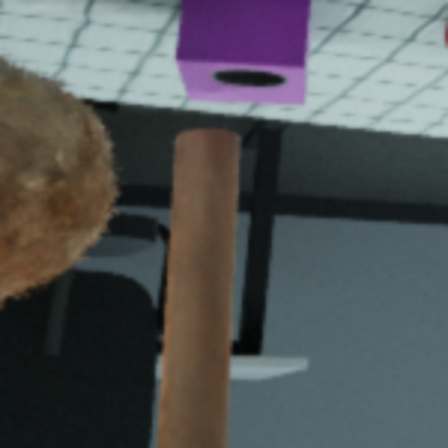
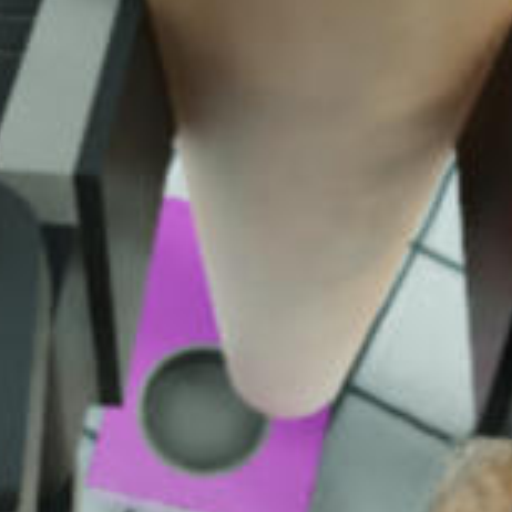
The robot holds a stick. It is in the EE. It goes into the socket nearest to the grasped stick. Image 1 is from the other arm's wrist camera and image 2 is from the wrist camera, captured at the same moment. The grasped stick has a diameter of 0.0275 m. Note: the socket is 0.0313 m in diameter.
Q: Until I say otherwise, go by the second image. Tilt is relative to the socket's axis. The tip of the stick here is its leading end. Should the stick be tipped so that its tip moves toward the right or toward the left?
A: Its tip should move toward the left.
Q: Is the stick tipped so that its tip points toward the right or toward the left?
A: Its tip points toward the right.
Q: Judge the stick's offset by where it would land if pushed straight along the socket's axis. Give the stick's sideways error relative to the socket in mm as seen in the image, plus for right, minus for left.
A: +18.3 mm
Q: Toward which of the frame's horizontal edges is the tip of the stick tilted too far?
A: Toward the top edge
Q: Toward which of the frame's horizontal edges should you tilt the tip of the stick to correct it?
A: Toward the bottom edge
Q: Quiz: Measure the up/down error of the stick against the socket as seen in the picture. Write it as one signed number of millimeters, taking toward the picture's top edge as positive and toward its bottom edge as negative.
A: +6.9 mm
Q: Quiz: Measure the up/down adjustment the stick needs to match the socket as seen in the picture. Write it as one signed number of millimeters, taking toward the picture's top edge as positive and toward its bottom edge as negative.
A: -6.9 mm
